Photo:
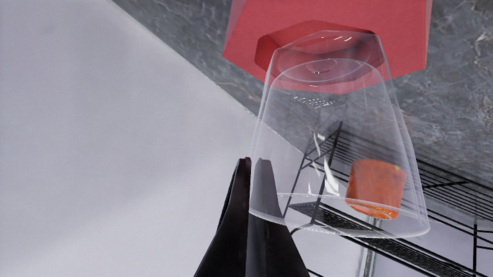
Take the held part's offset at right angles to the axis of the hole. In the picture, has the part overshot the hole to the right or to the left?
It has overshot to the right.
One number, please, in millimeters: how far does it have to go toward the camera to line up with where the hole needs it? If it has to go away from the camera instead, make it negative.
-9 mm
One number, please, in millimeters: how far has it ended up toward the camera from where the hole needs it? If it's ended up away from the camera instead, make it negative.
+9 mm
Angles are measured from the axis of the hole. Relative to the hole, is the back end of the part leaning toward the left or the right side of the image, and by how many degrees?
Toward the right side, 8 degrees
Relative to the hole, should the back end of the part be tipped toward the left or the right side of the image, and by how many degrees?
Toward the left side, 8 degrees
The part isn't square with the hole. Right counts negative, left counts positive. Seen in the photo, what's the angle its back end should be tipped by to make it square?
8°
